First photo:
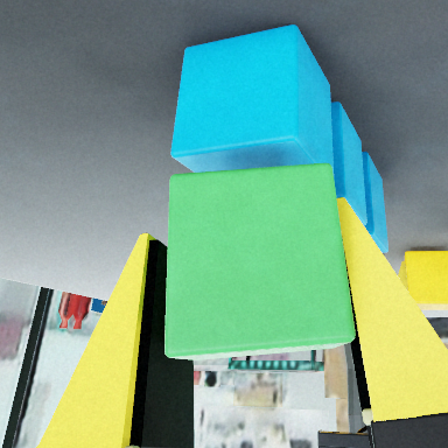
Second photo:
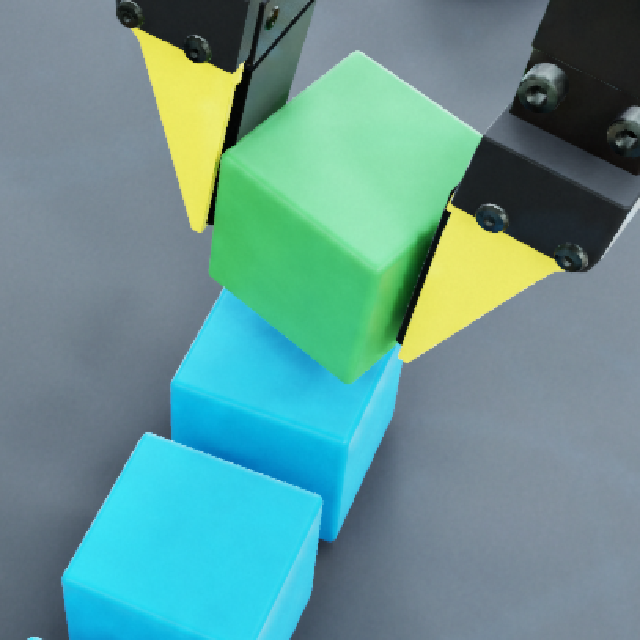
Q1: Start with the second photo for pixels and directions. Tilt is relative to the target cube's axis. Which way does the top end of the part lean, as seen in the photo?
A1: Right
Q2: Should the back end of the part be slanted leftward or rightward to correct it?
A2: It should be slanted leftward.
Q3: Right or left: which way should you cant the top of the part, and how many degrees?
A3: Left, 3.7 degrees
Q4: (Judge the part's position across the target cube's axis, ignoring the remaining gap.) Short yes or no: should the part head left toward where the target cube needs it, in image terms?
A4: Yes
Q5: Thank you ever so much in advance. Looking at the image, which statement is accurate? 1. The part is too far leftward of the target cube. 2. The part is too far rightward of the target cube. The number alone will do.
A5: 2
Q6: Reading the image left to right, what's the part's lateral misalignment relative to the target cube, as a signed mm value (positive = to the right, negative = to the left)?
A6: +6.4 mm
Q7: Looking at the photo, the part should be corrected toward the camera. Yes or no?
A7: Yes
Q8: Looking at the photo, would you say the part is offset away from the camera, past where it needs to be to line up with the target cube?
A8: Yes
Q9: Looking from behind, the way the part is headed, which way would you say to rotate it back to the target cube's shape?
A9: Counterclockwise.
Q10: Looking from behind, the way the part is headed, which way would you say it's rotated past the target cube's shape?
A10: Clockwise.
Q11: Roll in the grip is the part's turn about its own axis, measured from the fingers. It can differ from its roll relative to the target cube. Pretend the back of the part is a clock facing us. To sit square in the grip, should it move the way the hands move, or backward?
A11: It should move backward, 12.4°.
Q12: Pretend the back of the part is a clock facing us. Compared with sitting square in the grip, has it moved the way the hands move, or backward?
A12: It has moved the way the hands move, 12.4°.
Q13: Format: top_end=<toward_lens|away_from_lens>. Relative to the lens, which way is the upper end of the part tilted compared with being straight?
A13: top_end=toward_lens
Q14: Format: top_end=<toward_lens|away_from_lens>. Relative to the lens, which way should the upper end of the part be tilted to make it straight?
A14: top_end=away_from_lens
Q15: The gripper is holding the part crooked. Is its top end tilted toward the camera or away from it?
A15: toward
